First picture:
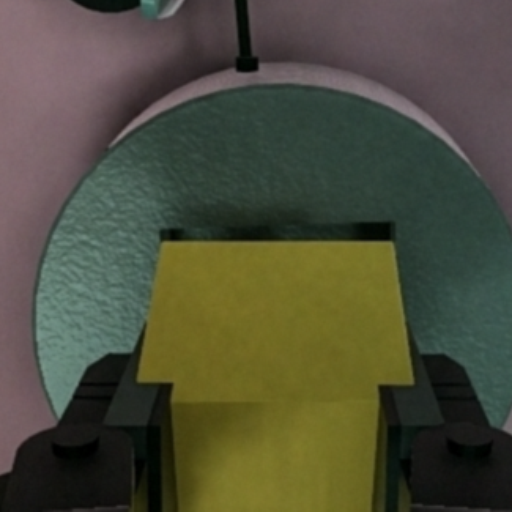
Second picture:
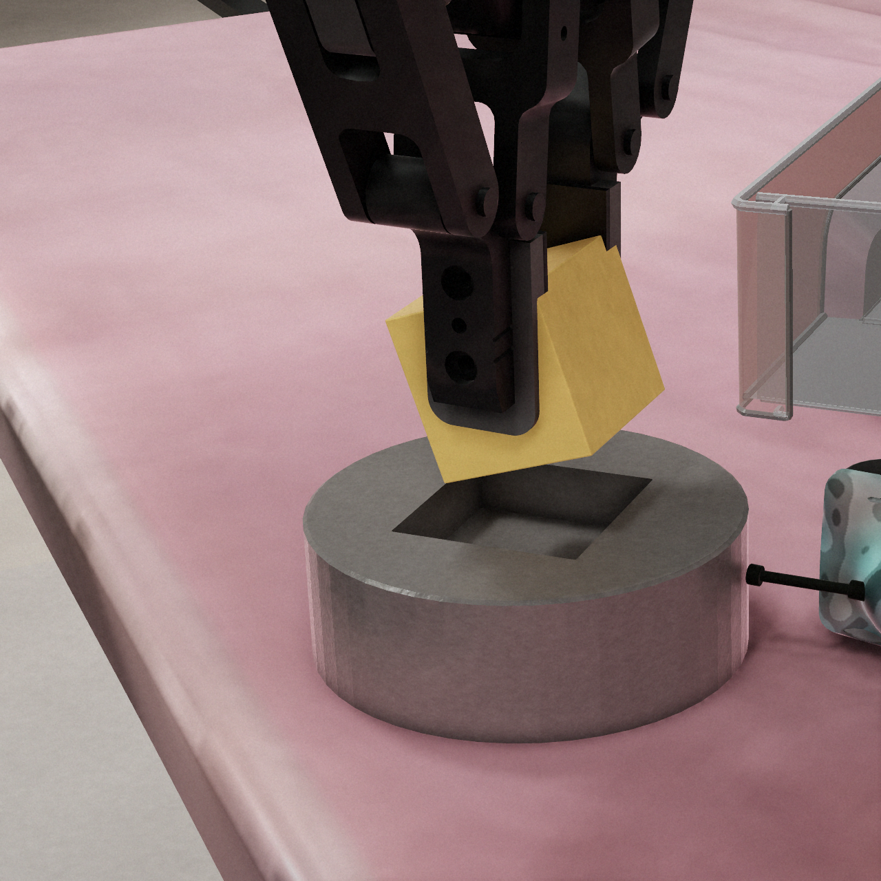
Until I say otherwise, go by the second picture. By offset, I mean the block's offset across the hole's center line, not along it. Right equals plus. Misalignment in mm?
7 mm
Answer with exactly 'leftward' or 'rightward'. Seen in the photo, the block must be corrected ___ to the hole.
leftward
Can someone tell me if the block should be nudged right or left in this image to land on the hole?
It should be nudged left.
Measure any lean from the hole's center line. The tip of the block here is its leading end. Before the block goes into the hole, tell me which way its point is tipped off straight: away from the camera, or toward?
Toward
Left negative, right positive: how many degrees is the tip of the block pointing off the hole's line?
17°
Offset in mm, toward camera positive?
3 mm
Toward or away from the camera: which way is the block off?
Toward the camera
